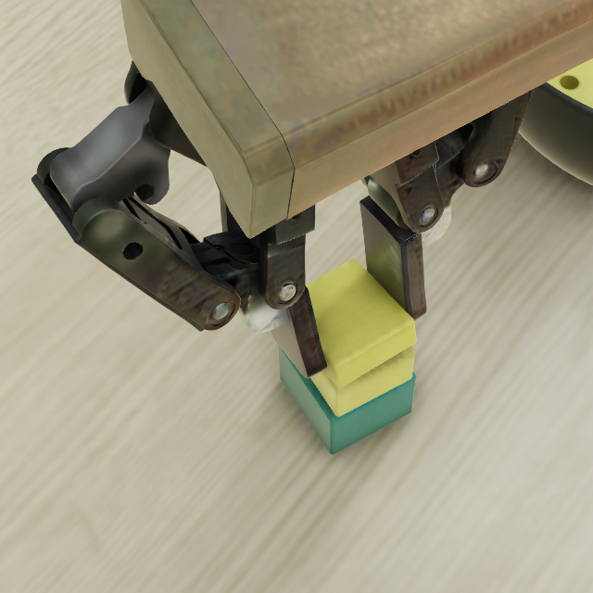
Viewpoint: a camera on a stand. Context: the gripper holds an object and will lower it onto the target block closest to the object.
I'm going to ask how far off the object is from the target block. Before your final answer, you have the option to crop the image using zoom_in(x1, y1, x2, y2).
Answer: zoom_in(240, 210, 490, 460)
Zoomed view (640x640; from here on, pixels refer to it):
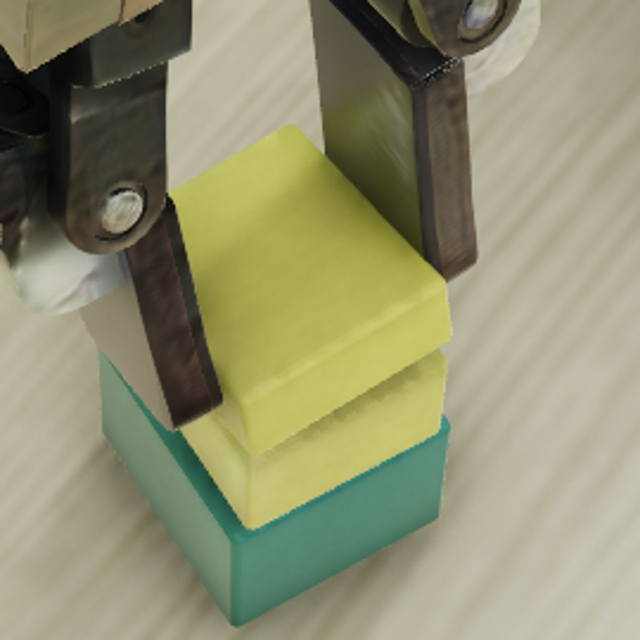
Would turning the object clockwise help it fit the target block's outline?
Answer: Yes.
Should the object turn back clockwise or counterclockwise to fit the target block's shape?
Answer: clockwise
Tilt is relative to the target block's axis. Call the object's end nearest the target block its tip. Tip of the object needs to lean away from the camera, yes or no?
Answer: Yes
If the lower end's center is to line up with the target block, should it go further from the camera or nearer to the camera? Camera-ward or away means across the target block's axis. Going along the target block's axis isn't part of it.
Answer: Further
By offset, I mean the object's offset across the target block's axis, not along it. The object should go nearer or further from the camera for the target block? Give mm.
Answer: Further, 4.6 mm.
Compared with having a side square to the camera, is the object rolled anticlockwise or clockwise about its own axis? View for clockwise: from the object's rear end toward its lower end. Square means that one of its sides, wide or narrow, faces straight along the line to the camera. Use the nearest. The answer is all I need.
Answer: Anticlockwise
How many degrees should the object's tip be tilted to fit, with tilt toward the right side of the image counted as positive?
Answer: -8°
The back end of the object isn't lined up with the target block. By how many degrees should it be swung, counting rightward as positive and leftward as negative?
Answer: +8°
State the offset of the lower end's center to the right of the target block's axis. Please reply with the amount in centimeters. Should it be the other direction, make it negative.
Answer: -0.02
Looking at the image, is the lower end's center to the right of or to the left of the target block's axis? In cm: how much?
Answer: Left, 0.02 cm
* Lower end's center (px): [279, 315]
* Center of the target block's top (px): [280, 313]
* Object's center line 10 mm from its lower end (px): [269, 260]
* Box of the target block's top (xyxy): [111, 167, 453, 468]
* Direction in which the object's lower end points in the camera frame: [0.15, 0.65, 0.74]
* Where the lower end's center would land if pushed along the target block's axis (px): [278, 345]
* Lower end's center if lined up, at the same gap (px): [281, 282]
